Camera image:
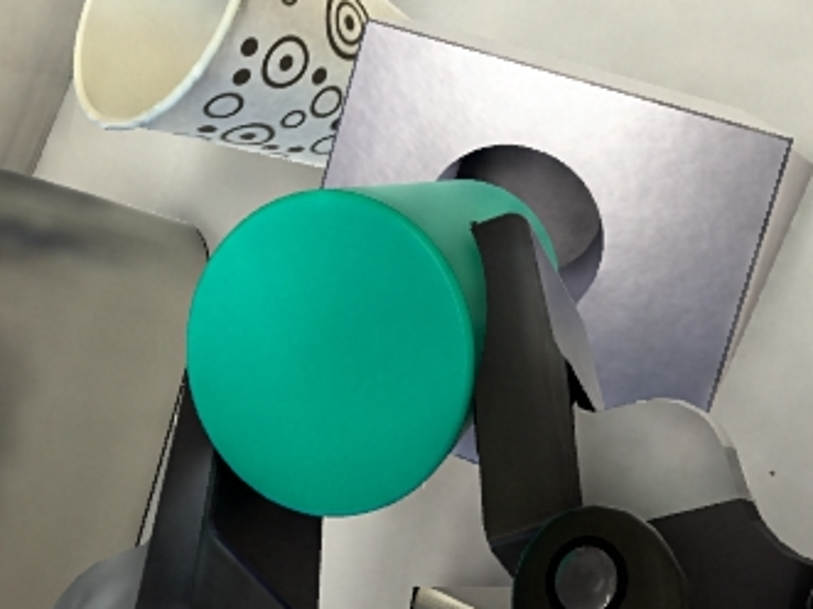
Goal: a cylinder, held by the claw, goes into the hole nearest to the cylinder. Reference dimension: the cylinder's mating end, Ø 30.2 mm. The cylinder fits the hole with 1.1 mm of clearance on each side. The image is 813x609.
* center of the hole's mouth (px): [509, 235]
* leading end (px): [464, 275]
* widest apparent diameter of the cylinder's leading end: 195 px
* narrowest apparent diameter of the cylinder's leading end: 181 px
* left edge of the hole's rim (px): [419, 230]
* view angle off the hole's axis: 14°

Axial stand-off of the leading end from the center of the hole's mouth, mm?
Can't tell exactly when looking along the axis: probably 8 to 26 mm. A side view would help.
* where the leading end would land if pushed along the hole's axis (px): [480, 247]
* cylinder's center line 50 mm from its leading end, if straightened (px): [392, 400]

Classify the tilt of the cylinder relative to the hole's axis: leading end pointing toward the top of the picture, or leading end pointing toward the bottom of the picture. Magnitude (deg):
down, 8°

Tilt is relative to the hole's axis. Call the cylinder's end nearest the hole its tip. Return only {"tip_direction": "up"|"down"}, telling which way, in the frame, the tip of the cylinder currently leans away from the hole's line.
{"tip_direction": "down"}

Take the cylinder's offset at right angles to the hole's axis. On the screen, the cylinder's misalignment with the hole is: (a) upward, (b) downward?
(b) downward

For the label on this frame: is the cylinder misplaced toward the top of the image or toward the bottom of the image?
Bottom

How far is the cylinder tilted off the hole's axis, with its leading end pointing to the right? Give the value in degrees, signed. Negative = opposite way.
5

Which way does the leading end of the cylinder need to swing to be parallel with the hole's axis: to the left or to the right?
left
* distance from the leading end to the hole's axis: 5.6 mm
